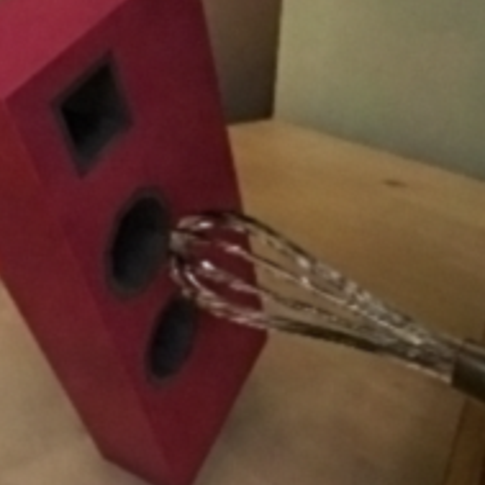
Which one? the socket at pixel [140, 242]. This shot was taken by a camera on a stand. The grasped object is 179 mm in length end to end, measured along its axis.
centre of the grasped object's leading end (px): (174,239)
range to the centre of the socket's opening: 14.7 cm
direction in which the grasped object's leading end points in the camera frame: [-0.81, -0.24, 0.53]
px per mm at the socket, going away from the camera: 2.3
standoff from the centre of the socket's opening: 16 mm
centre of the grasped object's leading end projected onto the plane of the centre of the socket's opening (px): (113,220)
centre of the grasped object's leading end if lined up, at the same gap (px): (198,262)
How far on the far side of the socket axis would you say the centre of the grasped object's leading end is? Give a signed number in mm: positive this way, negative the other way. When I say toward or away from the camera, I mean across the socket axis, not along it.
-13
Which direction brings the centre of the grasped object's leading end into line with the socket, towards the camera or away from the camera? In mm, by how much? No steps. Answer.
away, 13 mm
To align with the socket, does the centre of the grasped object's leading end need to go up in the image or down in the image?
down
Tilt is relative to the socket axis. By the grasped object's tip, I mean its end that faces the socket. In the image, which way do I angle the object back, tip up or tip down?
Tip down
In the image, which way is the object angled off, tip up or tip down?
Tip up
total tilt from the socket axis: 5 degrees
